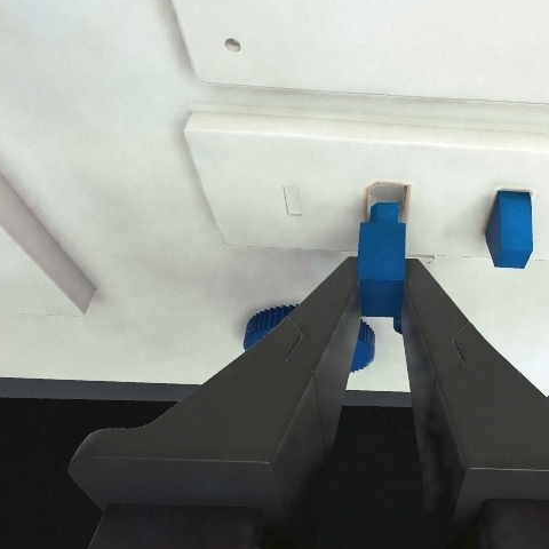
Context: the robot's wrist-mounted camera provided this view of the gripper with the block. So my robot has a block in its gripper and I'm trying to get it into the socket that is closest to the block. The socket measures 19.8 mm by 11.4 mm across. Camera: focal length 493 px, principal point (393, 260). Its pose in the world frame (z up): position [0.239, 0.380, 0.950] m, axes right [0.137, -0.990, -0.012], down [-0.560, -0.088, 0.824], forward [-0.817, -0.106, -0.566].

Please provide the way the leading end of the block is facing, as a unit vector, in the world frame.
[0.04, -0.01, -1.00]

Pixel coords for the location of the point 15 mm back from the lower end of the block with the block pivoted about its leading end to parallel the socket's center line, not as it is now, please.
(383, 263)

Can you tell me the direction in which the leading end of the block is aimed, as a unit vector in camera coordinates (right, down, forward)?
[0.03, -0.85, 0.53]

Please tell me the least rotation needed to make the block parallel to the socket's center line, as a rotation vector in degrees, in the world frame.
[1, 2, 0]

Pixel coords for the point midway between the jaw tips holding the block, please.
(387, 266)

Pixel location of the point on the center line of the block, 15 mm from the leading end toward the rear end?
(383, 264)

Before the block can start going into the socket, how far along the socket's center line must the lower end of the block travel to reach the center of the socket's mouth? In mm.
7.5 mm

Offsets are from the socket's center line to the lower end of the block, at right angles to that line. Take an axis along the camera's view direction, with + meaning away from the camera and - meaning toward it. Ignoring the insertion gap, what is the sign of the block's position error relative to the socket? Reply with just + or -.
-

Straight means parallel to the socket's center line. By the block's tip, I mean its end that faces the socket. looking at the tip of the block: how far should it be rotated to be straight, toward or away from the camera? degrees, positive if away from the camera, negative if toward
+2°

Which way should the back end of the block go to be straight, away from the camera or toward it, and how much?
Toward the camera, 2 degrees.

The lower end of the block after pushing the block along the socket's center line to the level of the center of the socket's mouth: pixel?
(385, 200)

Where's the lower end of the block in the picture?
(385, 220)

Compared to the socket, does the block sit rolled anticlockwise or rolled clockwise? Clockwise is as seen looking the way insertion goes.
anticlockwise

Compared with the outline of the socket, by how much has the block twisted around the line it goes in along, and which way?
Anticlockwise, 3°.

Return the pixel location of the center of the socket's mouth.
(386, 207)
